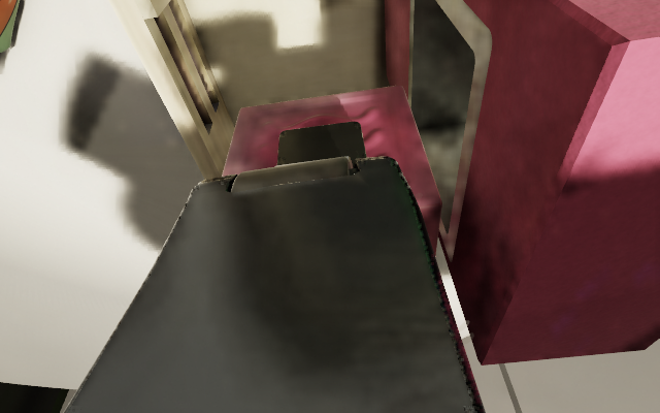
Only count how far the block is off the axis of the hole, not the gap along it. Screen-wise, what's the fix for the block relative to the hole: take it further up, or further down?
Take it further up on the screen.
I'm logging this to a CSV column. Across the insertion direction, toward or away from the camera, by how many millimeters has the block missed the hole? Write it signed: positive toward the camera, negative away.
-4.7
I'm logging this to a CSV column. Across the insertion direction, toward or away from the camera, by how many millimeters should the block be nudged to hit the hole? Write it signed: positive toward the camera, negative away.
4.7
